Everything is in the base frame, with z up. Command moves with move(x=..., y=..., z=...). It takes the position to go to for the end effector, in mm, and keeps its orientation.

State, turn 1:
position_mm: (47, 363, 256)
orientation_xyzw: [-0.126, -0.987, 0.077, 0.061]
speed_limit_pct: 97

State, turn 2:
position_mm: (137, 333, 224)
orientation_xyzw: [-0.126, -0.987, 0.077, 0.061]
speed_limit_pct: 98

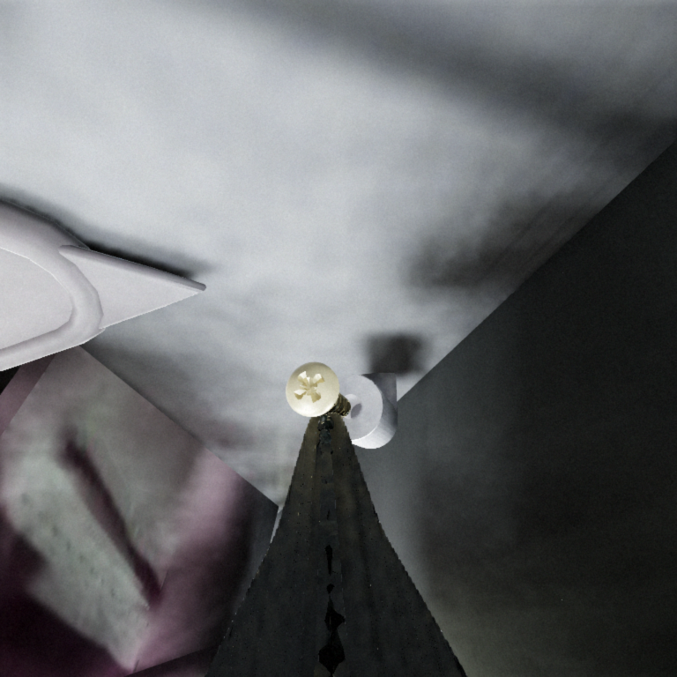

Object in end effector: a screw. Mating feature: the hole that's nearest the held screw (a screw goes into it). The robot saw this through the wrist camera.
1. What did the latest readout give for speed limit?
98%
